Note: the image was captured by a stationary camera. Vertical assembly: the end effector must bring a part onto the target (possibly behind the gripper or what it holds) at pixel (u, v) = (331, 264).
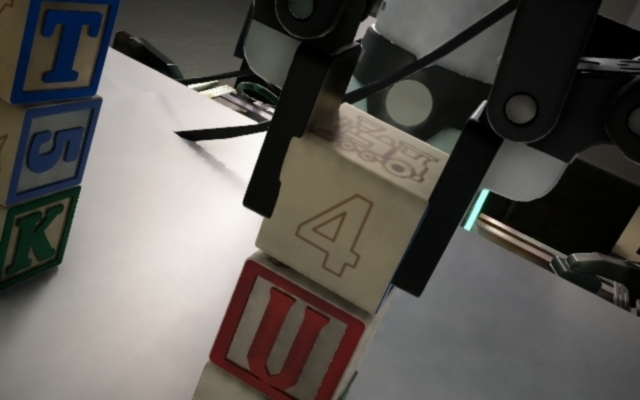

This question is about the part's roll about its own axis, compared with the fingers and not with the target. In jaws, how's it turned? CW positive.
+2°
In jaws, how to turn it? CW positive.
-2°
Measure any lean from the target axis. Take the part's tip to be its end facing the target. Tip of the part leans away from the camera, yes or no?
Yes
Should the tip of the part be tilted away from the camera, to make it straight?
No
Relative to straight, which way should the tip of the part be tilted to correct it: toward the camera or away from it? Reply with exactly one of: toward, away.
toward
